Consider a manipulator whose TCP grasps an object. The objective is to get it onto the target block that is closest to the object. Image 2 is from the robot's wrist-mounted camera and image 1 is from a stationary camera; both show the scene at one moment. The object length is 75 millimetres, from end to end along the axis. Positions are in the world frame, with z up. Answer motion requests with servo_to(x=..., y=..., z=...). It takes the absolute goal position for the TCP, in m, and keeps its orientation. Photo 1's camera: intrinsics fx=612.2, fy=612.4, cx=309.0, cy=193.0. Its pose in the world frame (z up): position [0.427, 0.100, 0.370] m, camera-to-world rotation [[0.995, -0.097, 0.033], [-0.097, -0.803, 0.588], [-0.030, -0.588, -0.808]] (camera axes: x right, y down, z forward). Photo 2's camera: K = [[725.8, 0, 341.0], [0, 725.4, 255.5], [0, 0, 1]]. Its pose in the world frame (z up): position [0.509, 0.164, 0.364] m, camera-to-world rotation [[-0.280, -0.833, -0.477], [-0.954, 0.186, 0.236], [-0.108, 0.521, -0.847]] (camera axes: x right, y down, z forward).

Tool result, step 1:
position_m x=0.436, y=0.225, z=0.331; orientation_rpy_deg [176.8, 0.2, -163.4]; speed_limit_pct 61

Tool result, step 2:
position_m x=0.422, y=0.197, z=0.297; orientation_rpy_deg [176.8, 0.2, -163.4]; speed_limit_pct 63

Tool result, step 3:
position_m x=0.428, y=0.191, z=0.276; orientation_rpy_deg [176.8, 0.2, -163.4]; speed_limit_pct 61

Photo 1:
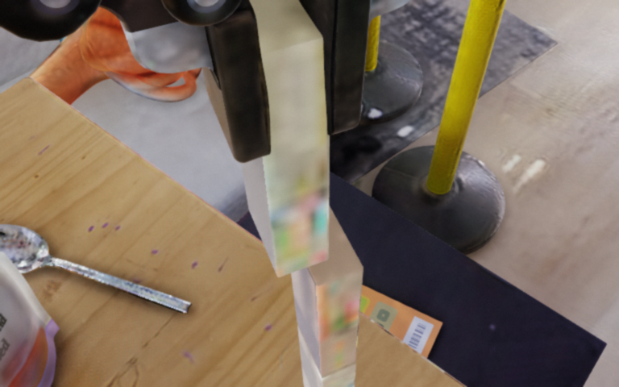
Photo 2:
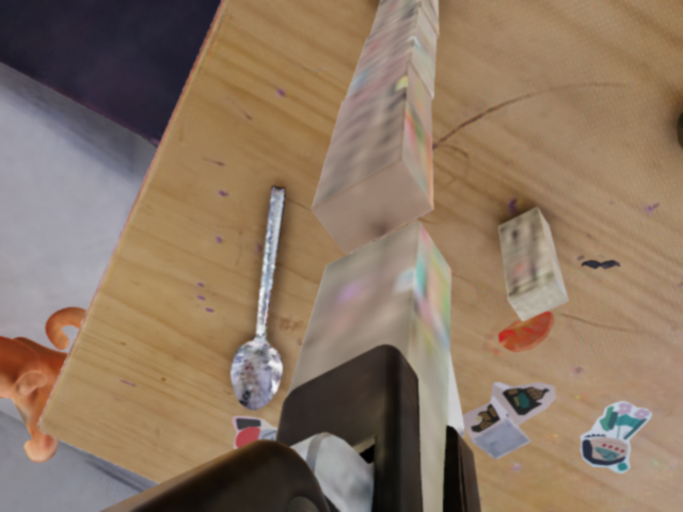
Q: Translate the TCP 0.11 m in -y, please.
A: servo_to(x=0.428, y=0.081, z=0.276)

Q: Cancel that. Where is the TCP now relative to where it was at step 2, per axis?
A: x=0.006, y=-0.006, z=-0.021

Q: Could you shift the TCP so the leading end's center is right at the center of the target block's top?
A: servo_to(x=0.438, y=0.193, z=0.266)
